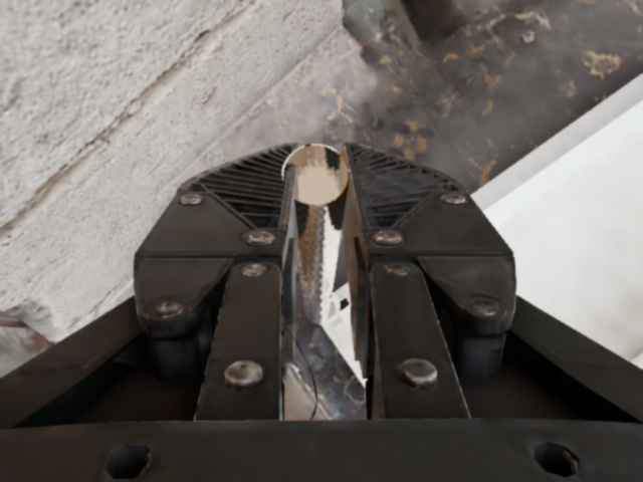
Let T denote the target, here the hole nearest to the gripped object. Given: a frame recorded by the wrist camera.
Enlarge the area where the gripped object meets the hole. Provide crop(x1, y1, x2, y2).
crop(260, 250, 370, 360)
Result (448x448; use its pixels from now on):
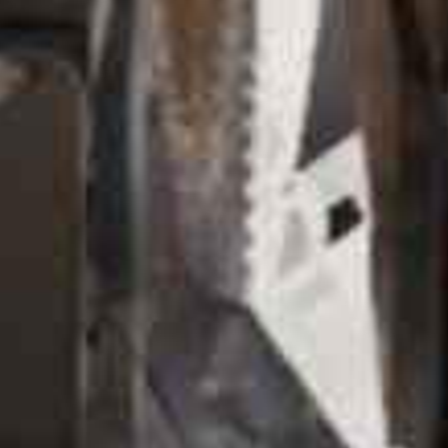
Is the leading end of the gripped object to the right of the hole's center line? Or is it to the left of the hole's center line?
Left
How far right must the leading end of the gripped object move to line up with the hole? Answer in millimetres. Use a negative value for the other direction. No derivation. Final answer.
5.0
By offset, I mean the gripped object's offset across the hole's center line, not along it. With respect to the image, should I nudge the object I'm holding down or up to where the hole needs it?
up
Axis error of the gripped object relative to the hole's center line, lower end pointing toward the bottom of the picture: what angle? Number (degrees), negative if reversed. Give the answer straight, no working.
4
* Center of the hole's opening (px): (264, 227)
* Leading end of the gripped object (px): (233, 249)
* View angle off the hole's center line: 5°
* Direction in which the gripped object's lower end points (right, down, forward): [-0.01, 0.26, 0.96]
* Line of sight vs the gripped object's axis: 8°
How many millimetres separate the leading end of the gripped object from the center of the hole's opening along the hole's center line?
Unclear from nearly end-on: about 0 to 17 mm. A side view would help.
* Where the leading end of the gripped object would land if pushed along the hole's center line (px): (233, 251)
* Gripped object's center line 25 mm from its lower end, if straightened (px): (232, 237)
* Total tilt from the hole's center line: 4°
